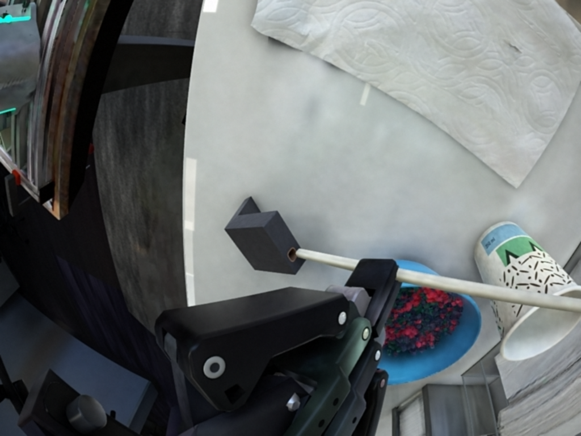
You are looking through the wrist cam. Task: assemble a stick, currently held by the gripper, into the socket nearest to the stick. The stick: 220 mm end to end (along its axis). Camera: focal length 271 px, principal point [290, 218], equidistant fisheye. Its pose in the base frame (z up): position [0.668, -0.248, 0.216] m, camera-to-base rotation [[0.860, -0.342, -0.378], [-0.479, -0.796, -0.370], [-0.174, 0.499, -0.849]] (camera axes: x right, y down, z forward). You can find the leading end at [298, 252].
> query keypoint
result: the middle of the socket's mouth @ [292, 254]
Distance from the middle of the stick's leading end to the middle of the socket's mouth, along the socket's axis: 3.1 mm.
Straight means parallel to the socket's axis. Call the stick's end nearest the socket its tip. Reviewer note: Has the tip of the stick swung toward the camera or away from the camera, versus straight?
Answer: The tip has swung 9° away from the camera.

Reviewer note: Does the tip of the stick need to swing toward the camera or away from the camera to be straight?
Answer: The tip needs to swing 9° toward the camera.

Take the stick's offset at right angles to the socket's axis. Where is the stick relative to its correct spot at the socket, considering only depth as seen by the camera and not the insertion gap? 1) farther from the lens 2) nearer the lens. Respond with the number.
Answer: 1

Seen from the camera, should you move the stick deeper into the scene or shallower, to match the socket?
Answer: Shallower

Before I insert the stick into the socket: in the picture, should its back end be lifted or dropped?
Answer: Lifted

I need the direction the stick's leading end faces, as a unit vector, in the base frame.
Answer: [-0.79, 0.00, -0.61]

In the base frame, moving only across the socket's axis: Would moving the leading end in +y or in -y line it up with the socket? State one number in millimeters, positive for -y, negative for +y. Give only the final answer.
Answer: -1.1

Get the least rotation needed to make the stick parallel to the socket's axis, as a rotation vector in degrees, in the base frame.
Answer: [1, 12, -1]
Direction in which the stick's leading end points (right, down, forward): [-0.57, -0.04, 0.82]
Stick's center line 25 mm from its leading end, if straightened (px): [326, 253]
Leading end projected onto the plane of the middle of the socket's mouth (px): [295, 252]
